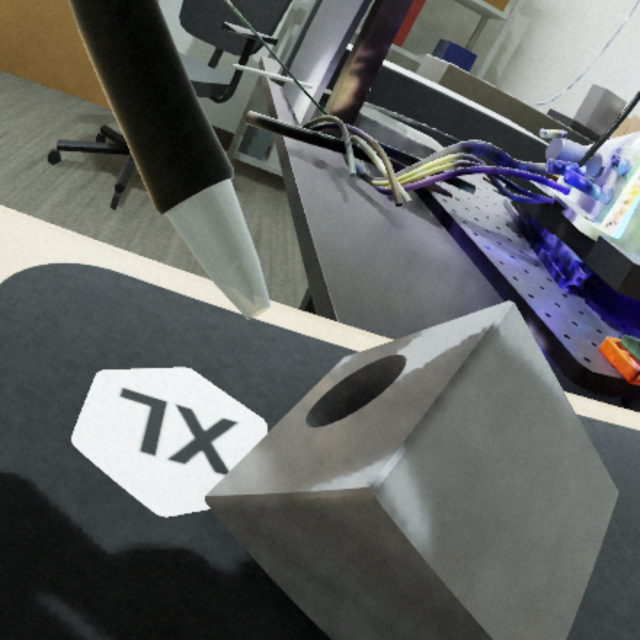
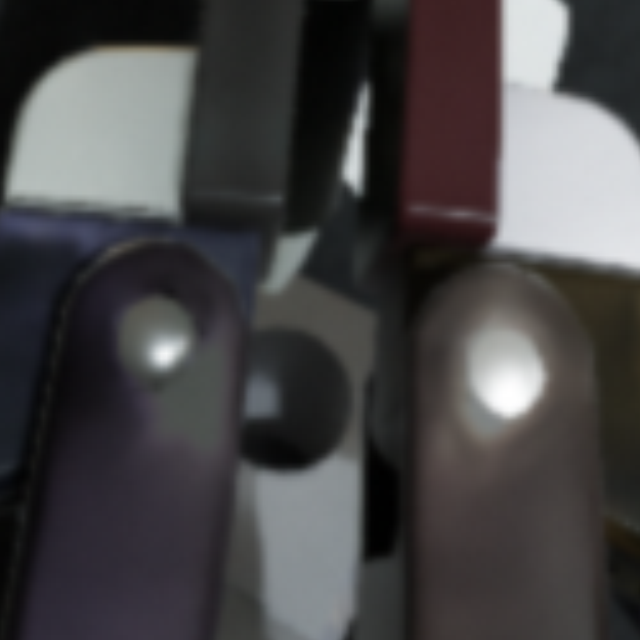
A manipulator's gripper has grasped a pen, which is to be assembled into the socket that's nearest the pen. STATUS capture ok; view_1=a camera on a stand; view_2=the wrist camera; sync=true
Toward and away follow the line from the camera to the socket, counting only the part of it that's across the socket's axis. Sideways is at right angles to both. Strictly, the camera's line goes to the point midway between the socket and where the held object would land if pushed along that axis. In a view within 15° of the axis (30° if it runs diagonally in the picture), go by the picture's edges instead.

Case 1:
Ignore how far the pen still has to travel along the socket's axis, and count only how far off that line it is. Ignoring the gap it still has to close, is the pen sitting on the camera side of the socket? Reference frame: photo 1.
Yes
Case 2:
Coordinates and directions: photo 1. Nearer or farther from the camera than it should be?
nearer
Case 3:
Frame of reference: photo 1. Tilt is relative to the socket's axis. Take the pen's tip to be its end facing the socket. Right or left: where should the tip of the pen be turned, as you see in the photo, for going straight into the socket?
right
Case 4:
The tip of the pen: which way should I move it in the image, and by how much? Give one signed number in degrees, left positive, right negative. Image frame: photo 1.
-4.2°
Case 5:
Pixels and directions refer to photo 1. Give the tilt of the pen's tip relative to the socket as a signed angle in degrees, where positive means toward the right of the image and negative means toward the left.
-4.2°
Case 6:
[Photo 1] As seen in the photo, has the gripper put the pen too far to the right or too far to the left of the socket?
It has put it too far to the left.
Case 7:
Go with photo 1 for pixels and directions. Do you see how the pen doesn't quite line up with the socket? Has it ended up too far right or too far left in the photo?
It's ended up too far left.
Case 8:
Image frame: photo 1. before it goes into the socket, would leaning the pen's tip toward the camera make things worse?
no
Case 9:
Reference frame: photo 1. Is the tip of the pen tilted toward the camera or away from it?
away
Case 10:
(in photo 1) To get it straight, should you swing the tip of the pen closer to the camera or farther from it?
closer
